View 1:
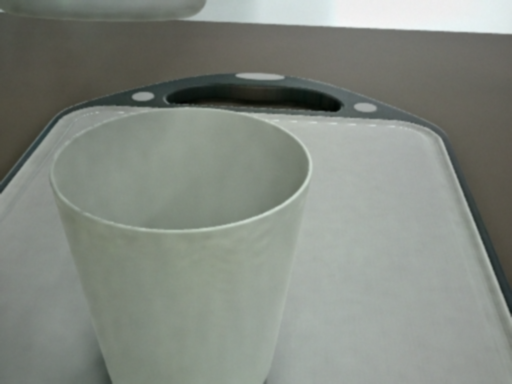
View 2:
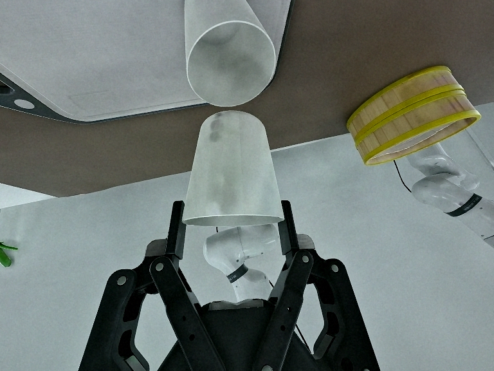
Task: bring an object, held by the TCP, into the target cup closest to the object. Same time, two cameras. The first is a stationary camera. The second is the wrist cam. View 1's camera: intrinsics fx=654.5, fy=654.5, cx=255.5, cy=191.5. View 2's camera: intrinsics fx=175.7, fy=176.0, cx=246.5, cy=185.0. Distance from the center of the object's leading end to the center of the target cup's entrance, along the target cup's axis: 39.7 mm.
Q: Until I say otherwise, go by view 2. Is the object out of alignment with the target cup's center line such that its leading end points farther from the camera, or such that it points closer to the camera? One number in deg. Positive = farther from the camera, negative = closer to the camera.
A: +3
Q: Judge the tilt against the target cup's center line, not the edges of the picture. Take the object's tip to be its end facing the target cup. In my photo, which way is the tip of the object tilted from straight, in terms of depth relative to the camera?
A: Away from the camera
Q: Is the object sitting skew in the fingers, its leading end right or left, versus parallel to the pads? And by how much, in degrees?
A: 0°
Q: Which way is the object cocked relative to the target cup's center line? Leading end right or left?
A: Right
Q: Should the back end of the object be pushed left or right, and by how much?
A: Right, 12°
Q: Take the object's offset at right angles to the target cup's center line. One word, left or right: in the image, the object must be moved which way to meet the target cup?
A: right
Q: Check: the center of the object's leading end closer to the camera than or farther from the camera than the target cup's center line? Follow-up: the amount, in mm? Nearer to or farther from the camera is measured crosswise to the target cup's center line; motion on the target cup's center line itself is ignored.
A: 20.3 mm farther
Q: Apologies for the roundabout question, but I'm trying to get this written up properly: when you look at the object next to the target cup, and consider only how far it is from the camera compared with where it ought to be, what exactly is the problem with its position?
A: It's too far from the camera
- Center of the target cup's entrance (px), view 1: (183, 160)
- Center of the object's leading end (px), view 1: (102, 15)
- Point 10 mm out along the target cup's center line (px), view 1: (181, 129)
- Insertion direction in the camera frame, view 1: [-0.01, 0.86, 0.52]
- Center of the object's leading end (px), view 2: (233, 129)
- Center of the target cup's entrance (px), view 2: (232, 73)
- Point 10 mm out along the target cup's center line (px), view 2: (235, 82)
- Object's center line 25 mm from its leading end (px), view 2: (233, 154)
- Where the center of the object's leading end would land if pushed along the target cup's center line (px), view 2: (223, 95)
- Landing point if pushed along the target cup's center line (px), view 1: (116, 143)
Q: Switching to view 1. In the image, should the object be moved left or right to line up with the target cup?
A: Right
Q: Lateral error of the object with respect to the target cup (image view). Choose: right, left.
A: Left
